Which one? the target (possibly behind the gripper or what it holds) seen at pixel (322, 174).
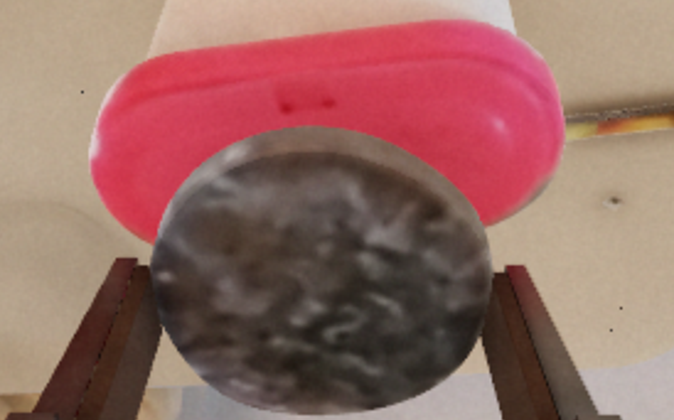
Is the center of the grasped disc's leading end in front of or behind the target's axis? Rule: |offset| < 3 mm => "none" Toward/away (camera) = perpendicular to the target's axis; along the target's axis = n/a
none
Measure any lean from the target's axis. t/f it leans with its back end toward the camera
true
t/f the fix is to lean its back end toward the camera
false
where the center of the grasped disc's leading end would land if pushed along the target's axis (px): (325, 173)
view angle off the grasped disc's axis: 42°
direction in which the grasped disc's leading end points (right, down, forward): [-0.04, -0.71, 0.71]
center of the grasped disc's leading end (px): (320, 278)
